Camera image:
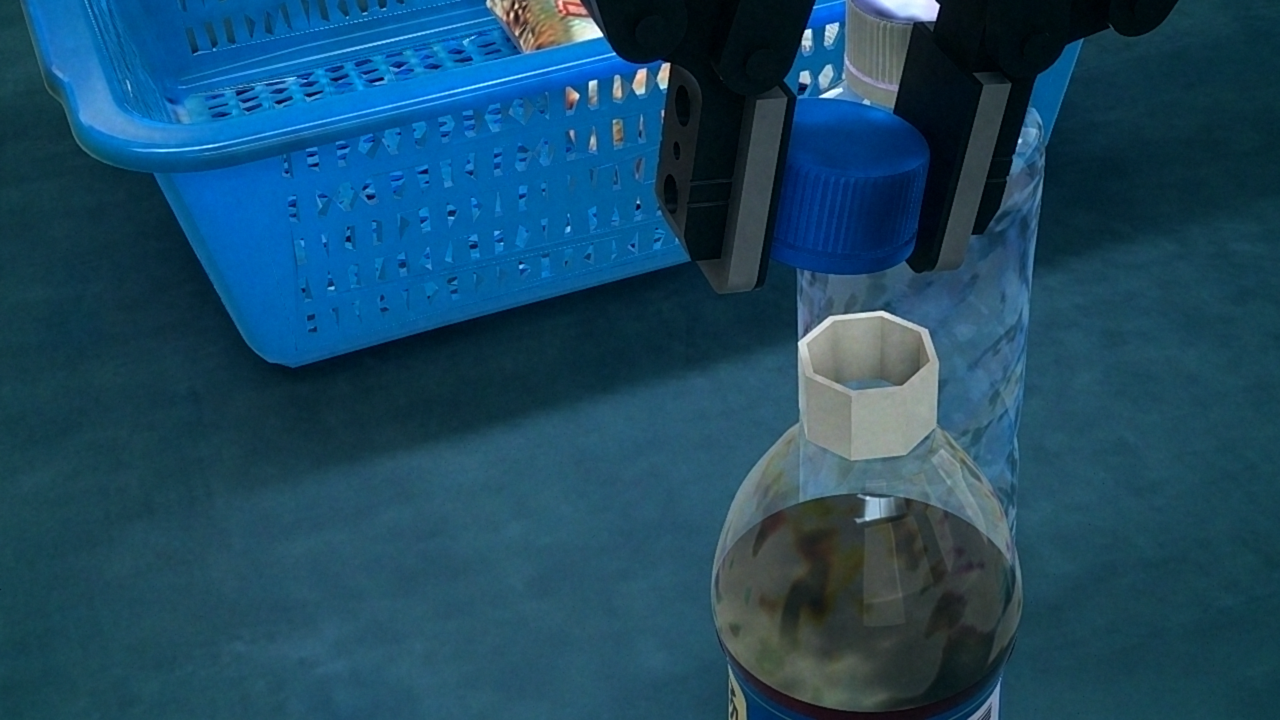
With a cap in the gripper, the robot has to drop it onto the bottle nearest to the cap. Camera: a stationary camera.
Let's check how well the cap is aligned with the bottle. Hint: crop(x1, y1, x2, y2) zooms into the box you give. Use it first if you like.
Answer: crop(660, 90, 1060, 490)
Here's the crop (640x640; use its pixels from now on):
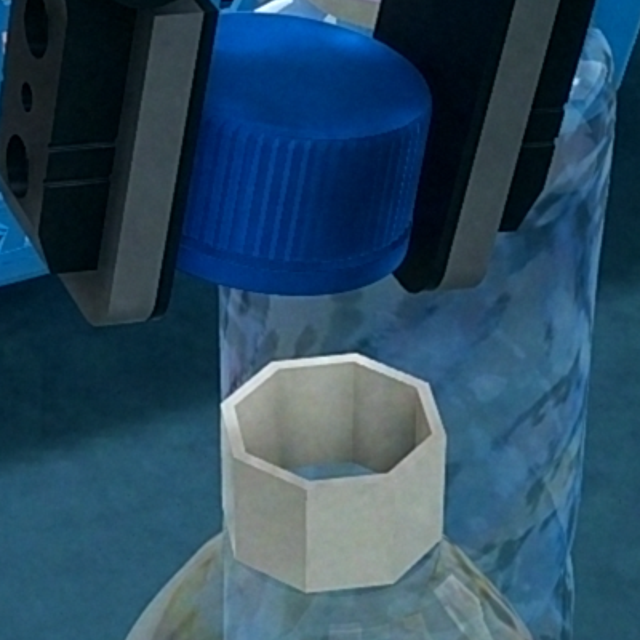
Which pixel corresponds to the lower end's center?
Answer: [261, 223]
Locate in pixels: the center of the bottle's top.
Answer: [331, 419]
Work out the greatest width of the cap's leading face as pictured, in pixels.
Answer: 293 px
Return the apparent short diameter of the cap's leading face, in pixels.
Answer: 135 px
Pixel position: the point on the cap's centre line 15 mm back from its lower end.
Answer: [284, 94]
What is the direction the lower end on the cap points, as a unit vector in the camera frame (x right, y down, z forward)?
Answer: [-0.11, 0.84, 0.53]
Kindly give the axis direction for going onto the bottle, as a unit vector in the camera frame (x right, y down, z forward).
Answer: [0.06, 0.79, 0.61]
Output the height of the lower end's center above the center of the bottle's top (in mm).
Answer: 29 mm
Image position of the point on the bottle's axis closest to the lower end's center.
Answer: [333, 202]
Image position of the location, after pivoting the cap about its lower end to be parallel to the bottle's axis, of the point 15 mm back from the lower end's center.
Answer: [260, 101]
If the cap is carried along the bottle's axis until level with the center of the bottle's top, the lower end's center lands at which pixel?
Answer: [263, 441]
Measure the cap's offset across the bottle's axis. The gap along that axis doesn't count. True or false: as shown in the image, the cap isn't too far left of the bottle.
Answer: False
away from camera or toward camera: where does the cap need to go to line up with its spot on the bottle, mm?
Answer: away from camera, 4 mm
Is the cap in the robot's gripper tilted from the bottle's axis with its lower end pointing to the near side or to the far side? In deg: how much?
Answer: near side, 6°
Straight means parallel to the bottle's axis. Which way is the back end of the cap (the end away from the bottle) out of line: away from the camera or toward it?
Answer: Away from the camera
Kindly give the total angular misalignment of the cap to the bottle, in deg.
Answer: 11°
